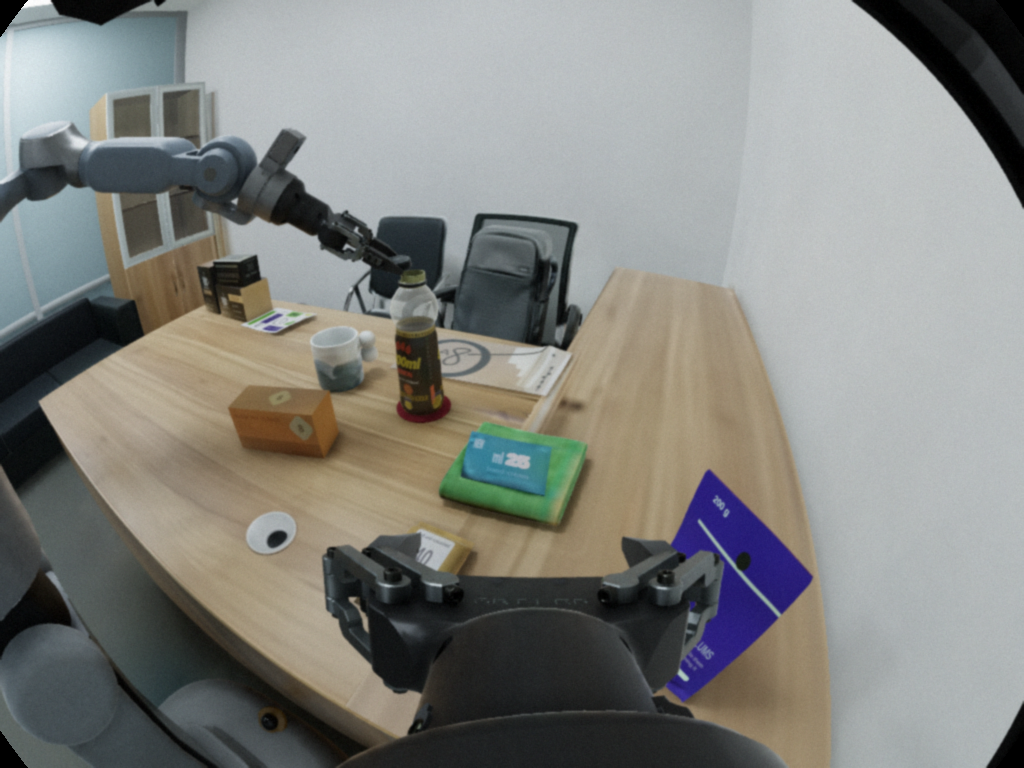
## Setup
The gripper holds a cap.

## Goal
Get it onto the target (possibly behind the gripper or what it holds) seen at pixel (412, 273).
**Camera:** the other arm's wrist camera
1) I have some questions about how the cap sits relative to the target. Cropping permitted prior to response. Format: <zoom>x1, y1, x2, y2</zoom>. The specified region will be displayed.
<zoom>340, 210, 440, 310</zoom>
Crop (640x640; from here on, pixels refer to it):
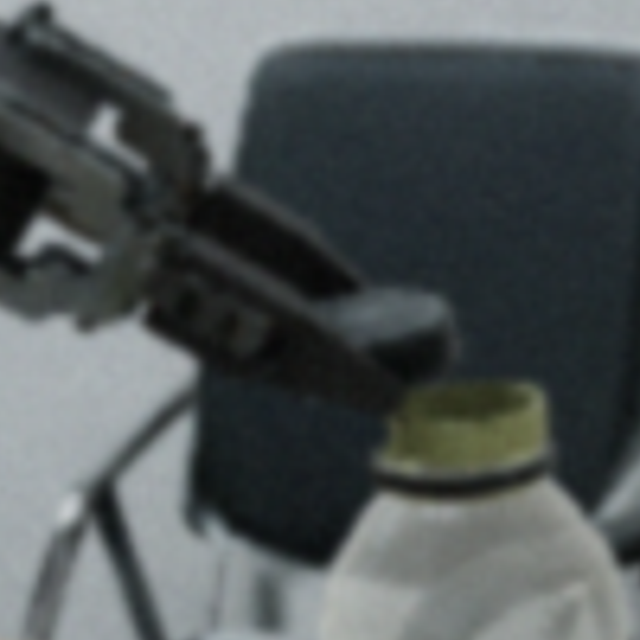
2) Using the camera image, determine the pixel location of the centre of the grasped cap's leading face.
[368, 370]
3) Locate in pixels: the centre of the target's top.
[466, 403]
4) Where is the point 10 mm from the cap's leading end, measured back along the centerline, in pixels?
[363, 328]
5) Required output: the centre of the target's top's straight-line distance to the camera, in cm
62.1 cm
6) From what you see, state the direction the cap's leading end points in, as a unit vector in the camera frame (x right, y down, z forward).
[0.01, 0.82, 0.57]
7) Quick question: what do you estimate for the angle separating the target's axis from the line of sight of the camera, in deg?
74°
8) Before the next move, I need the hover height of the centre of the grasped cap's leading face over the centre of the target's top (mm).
8.9 mm
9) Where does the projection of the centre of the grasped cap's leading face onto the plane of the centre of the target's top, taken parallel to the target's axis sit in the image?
[370, 407]
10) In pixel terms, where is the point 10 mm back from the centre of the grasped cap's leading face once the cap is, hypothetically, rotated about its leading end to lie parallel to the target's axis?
[365, 327]
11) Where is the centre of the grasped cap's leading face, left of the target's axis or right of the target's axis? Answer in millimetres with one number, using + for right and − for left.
-21.7
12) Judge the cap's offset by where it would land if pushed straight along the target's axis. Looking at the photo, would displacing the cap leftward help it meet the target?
No
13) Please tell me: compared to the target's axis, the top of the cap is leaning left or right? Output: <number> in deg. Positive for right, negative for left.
-3
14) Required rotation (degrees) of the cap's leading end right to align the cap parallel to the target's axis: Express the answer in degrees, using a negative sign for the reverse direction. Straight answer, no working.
-3
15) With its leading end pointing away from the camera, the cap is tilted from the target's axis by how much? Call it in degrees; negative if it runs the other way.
3
